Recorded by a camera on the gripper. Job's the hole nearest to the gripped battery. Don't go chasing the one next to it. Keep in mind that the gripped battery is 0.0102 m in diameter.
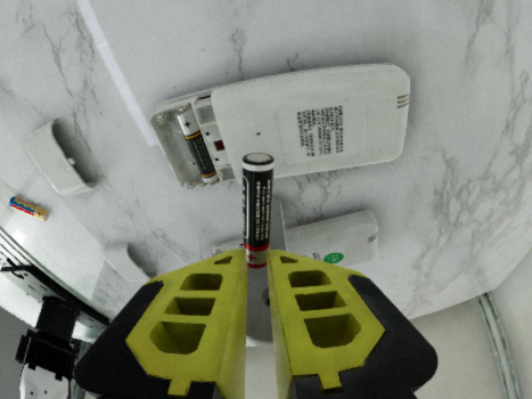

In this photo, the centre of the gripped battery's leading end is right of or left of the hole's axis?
Left

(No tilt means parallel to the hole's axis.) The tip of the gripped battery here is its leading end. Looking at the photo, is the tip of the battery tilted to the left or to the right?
To the left.

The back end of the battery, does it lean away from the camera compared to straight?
Yes

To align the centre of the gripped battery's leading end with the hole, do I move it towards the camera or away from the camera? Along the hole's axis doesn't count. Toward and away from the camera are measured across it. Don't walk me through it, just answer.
Towards

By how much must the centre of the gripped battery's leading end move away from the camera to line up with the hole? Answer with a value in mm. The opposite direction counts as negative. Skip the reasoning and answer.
-3.1

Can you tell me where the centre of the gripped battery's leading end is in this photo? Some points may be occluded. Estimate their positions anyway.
(256, 262)

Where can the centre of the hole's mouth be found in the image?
(273, 295)

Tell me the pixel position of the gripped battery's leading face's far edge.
(252, 254)

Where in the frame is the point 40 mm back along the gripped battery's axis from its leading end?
(258, 170)

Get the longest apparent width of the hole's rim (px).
23 px

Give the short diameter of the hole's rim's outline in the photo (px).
20 px

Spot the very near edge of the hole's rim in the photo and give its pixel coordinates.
(276, 305)

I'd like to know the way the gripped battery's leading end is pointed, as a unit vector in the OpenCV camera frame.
[-0.01, 0.87, 0.50]

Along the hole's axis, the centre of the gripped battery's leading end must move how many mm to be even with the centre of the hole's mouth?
28.2 mm

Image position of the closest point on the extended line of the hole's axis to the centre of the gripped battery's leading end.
(262, 267)

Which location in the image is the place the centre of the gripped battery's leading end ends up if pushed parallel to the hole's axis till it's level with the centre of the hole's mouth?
(268, 291)
